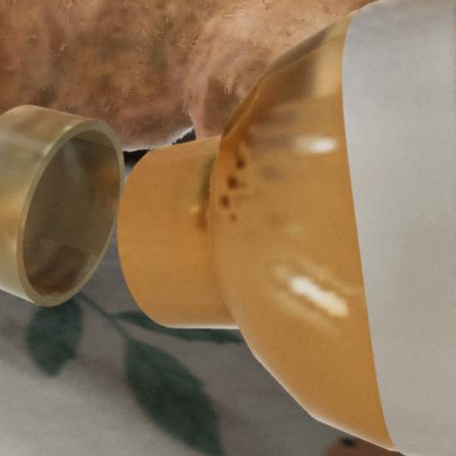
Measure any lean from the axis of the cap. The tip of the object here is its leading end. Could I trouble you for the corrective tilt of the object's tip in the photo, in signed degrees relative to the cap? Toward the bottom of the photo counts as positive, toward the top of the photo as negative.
-19°

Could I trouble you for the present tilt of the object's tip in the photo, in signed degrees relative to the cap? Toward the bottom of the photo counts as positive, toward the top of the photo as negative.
+19°

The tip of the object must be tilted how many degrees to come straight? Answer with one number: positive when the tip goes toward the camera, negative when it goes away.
+16°

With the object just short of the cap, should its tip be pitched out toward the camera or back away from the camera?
Out toward the camera

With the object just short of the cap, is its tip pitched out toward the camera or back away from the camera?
Back away from the camera

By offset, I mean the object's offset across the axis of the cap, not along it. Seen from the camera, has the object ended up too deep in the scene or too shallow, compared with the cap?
Too deep

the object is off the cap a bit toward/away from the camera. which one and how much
away, 1.5 mm

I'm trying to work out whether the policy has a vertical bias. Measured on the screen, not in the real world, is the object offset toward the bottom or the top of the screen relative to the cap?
Top

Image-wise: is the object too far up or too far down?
Too far up

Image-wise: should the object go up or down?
Down
